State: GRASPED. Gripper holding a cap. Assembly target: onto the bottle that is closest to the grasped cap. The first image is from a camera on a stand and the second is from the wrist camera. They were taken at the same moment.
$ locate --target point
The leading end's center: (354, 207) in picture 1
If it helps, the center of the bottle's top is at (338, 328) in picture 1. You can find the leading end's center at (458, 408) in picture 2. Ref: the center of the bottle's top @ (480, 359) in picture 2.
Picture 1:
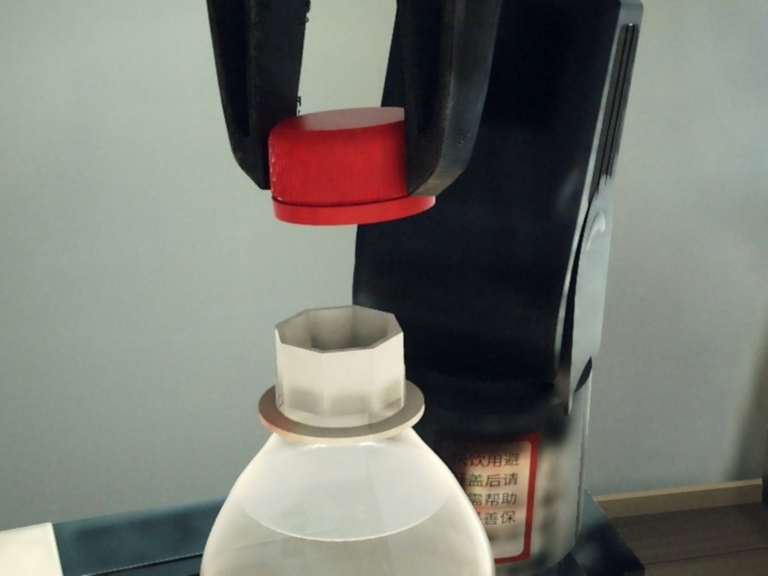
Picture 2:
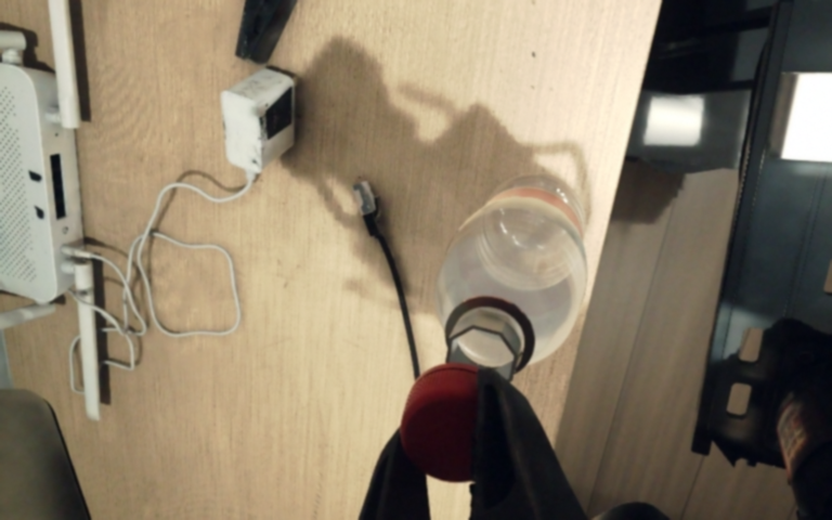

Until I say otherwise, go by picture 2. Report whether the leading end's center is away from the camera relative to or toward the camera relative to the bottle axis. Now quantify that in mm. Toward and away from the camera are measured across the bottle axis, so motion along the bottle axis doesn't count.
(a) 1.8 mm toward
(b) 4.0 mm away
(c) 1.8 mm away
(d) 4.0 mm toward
b
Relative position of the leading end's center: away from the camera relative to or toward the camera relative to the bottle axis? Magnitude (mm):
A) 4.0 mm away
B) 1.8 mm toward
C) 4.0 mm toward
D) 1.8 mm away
A
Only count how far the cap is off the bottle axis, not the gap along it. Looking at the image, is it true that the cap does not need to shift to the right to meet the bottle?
No
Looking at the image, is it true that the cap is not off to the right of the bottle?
Yes
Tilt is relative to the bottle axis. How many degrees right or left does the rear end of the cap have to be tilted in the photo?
6° left.
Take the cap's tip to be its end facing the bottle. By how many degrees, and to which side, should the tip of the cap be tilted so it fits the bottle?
6° to the right
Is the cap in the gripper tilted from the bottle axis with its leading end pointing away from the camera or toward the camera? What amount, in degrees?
3° away
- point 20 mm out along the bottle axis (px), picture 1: (334, 231)
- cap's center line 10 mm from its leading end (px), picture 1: (350, 155)
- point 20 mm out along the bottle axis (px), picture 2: (468, 390)
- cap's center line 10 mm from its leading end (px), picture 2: (454, 427)
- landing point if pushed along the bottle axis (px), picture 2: (474, 367)
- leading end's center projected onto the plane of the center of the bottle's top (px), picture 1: (358, 329)
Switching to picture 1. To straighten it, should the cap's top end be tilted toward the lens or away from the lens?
Toward the lens, 6 degrees.
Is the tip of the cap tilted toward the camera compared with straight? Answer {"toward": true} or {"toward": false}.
{"toward": true}
